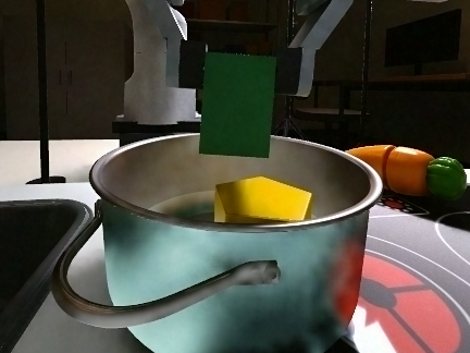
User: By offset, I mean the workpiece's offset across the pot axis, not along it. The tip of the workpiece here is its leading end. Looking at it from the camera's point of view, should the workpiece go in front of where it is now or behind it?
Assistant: behind
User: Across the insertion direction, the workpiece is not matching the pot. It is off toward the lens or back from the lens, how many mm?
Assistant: Toward the lens, 7.4 mm.
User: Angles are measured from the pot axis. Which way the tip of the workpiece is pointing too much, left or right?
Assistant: It points too much to the left.
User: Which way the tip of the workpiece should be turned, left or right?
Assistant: It should be turned to the right.
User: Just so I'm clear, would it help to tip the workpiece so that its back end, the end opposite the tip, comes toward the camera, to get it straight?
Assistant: Yes
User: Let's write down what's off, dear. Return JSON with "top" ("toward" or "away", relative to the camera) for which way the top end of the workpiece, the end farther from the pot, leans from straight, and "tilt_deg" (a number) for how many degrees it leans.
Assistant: {"top": "away", "tilt_deg": 2}
